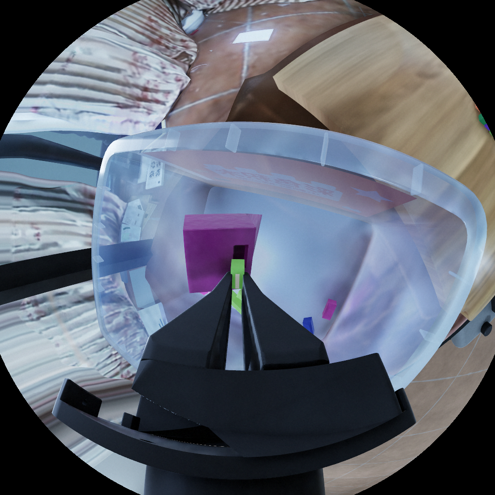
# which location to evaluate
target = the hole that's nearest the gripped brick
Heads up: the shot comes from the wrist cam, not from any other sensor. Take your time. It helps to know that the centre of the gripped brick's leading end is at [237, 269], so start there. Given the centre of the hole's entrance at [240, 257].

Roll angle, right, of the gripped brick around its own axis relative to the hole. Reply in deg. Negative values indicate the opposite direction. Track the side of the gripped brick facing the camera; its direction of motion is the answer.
-3
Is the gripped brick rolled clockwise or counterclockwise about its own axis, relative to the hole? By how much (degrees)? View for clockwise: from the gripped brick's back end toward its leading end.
Counterclockwise, 3 deg
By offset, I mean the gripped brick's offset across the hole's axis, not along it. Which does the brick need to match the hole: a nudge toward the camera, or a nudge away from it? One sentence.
It needs a nudge toward the camera.
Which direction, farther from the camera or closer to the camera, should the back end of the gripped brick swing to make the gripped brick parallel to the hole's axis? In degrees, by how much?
Farther, 4 deg
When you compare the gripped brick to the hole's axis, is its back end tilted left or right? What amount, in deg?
Left, 13 deg
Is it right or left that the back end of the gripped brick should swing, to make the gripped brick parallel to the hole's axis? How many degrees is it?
Right, 13 deg
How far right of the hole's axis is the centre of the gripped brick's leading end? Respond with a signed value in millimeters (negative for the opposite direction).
-4.5
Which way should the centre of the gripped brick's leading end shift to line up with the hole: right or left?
Right
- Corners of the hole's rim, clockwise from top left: [233, 245], [248, 244], [246, 267], [232, 268]
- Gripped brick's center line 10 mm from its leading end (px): [237, 279]
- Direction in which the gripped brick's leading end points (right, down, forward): [-0.02, -0.50, 0.87]
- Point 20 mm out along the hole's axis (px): [248, 275]
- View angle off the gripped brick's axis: 37 deg
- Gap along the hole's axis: 4.0 mm
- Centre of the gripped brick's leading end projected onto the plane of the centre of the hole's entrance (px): [236, 266]
